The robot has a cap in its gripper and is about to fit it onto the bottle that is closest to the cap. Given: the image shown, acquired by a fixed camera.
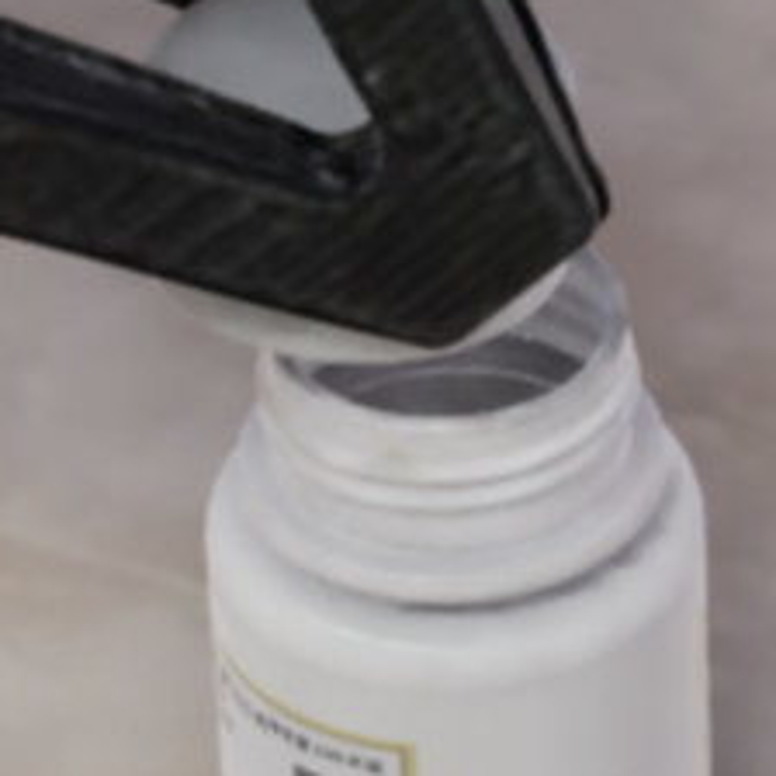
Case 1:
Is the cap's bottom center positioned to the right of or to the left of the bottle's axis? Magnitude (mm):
left, 5.9 mm
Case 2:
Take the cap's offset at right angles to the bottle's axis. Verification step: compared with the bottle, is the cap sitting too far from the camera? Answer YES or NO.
NO
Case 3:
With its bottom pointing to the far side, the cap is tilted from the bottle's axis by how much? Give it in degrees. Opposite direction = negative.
-2
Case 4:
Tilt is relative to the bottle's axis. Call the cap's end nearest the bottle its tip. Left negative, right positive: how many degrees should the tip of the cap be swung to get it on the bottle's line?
4°
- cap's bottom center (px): [353, 238]
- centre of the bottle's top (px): [445, 313]
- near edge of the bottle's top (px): [452, 428]
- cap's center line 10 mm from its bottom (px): [357, 113]
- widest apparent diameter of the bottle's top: 360 px
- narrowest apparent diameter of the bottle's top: 221 px
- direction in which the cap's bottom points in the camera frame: [-0.07, 0.81, 0.58]
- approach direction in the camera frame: [0.00, 0.79, 0.62]
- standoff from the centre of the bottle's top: 7.6 mm
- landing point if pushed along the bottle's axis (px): [358, 328]
